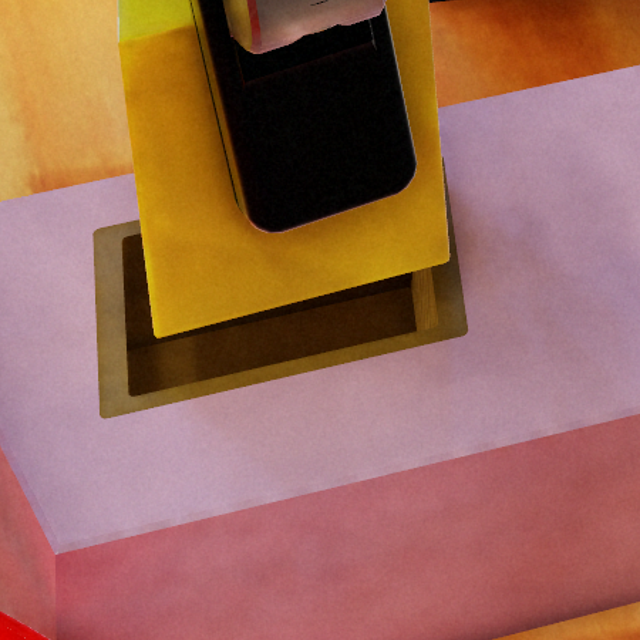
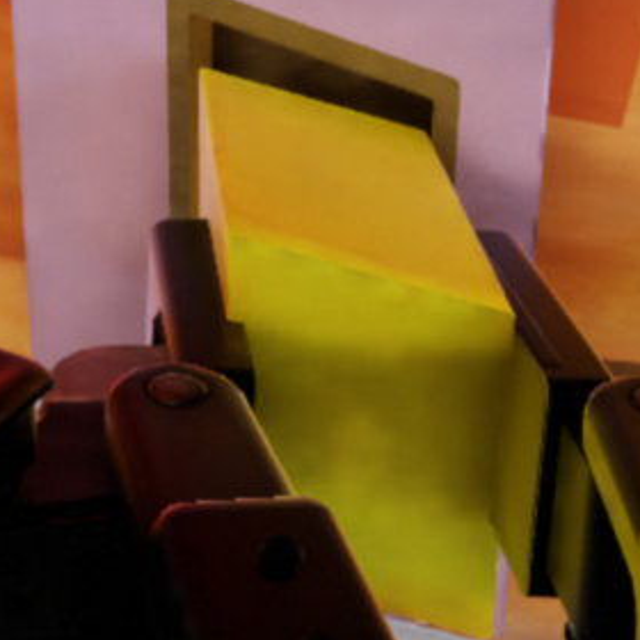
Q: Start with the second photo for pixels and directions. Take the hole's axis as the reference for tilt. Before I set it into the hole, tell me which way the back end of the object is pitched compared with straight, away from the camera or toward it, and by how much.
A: Toward the camera by 4°

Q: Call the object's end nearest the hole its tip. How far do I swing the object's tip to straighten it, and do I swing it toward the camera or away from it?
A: 4°, toward the camera

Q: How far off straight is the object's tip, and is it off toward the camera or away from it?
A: 4°, away from the camera

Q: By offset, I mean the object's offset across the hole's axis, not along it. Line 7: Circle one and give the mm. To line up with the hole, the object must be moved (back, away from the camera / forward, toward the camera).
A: Forward, toward the camera, 3 mm

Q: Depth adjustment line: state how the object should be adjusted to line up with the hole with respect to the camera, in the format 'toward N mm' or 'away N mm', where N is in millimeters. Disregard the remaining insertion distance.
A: toward 3 mm

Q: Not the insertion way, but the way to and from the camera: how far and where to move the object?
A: 3 mm closer to the camera

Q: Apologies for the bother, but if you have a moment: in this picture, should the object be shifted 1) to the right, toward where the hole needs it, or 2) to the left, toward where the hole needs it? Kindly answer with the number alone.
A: 2

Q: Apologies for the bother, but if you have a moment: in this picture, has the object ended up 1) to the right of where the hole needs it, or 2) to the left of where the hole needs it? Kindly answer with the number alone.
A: 1

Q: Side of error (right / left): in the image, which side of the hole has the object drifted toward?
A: Right

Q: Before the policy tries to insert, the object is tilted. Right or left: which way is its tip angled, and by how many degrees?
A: Left, 12 degrees

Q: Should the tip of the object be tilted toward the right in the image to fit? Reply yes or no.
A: yes
